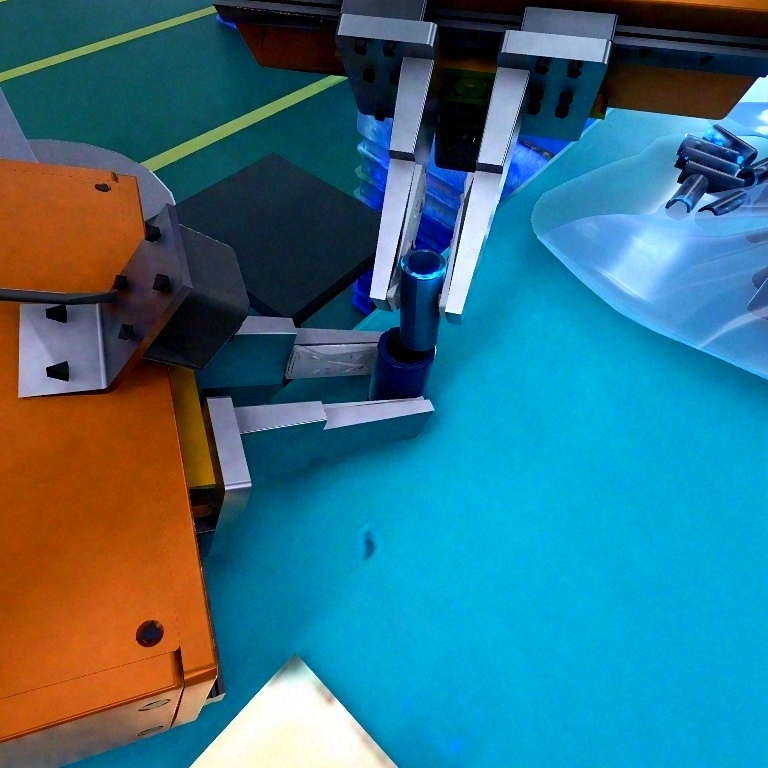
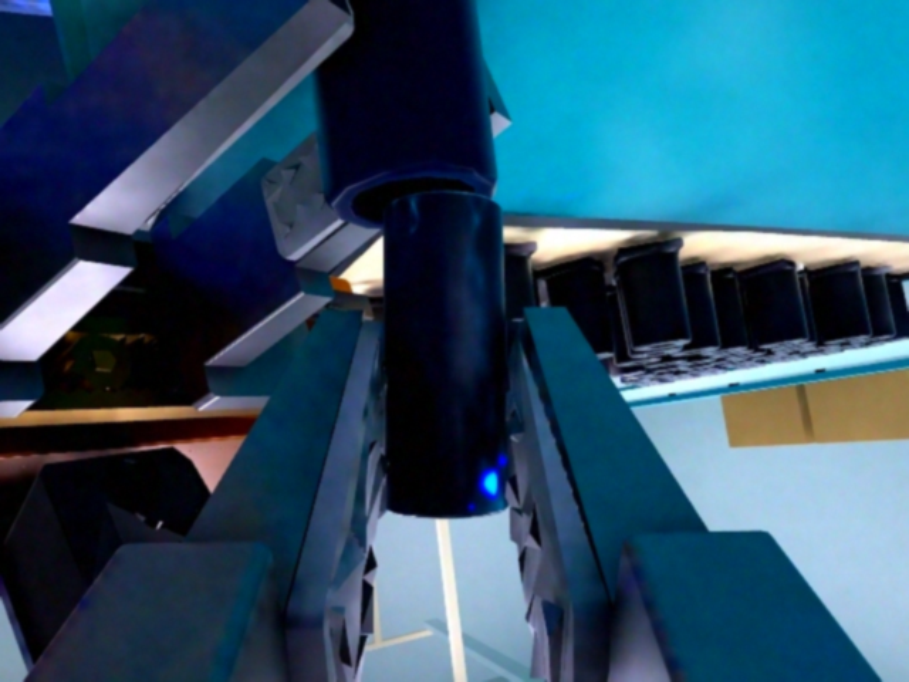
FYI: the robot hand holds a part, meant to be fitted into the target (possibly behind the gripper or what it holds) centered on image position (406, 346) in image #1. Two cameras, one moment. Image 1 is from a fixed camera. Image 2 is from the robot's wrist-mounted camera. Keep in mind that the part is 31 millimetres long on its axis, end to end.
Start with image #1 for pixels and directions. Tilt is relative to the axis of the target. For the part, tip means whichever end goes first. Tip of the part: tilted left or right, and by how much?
Right by 6°
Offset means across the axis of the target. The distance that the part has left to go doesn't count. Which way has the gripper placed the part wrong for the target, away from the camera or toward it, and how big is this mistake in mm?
Away from the camera, 2.9 mm.
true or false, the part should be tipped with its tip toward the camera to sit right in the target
true
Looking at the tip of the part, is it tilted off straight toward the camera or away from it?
Away
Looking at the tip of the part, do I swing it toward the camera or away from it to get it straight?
Toward
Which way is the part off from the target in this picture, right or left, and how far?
Right, 3.2 mm
